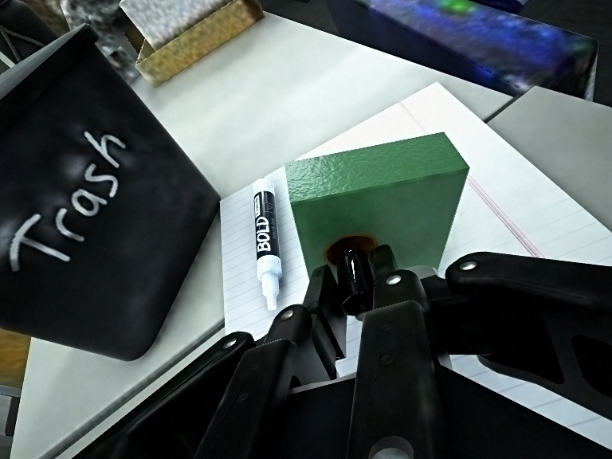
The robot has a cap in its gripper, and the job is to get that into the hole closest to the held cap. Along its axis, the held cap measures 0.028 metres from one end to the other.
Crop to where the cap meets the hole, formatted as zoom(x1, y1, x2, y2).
zoom(300, 210, 430, 340)
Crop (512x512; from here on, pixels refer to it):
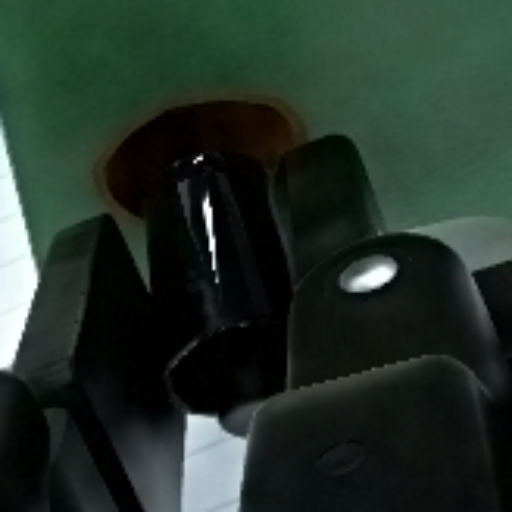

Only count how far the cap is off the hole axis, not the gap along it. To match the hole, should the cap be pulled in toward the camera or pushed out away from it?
Pulled in

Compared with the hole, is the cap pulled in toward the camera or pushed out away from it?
Pushed out

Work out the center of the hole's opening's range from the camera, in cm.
14.6 cm

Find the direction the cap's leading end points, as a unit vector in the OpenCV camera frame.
[-0.09, -0.71, 0.70]

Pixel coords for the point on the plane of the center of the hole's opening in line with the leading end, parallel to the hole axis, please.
(203, 177)

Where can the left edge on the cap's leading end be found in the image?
(142, 209)

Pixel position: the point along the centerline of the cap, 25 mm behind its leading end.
(256, 390)

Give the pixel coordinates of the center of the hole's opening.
(201, 164)

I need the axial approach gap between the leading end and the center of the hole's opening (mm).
2.1 mm

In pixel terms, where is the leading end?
(207, 193)

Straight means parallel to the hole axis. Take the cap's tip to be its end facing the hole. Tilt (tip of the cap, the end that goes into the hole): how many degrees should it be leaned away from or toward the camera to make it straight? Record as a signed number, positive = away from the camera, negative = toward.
-4.2°

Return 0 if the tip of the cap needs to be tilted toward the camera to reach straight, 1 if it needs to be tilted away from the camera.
0

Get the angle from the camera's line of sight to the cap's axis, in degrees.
51.9°
